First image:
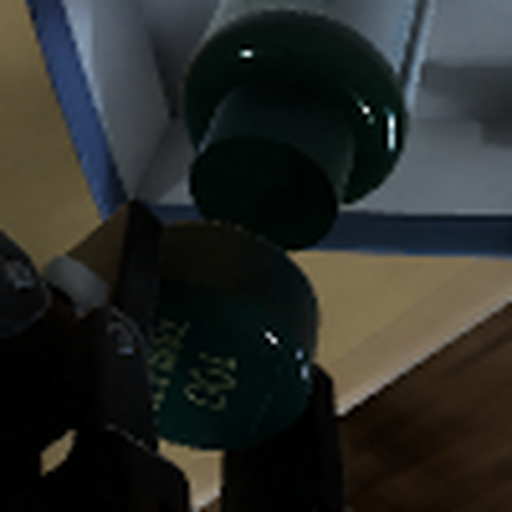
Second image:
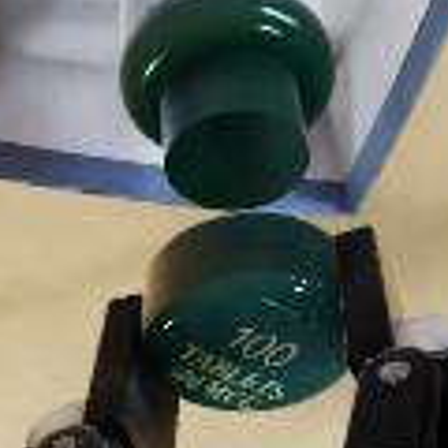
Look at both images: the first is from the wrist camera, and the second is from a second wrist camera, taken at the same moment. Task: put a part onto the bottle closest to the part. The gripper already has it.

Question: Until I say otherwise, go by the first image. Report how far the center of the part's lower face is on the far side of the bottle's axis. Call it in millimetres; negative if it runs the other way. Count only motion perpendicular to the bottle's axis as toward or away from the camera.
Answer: 0.6
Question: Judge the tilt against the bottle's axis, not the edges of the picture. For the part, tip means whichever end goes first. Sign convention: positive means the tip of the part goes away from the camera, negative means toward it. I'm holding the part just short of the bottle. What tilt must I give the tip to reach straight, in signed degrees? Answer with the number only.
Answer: -4.1
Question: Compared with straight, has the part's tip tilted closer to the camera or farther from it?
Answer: Farther from the camera.
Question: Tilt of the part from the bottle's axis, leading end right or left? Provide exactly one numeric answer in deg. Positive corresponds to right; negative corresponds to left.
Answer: -3.5
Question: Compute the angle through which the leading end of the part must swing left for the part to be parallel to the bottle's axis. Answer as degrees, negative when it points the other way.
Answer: -3.5
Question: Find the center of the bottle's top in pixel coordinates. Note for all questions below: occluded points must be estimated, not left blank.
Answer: (261, 196)
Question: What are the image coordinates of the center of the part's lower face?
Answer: (212, 303)
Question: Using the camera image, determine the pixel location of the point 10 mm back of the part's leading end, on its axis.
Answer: (201, 342)
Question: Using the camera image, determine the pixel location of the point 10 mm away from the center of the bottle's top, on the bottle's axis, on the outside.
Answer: (249, 229)
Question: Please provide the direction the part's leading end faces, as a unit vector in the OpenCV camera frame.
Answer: [0.22, -0.51, 0.83]
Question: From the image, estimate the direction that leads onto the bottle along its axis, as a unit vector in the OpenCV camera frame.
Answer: [0.29, -0.54, 0.79]
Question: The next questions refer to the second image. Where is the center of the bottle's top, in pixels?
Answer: (237, 163)
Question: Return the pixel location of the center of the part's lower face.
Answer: (247, 283)
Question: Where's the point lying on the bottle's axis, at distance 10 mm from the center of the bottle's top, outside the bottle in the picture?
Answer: (241, 198)
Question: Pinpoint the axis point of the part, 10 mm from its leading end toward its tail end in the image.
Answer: (252, 322)
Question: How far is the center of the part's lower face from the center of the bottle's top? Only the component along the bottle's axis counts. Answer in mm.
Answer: 30.3 mm
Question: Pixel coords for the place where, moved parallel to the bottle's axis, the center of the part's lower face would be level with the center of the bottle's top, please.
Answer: (234, 169)
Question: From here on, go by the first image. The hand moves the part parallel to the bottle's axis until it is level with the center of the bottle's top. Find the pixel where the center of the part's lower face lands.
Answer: (252, 195)
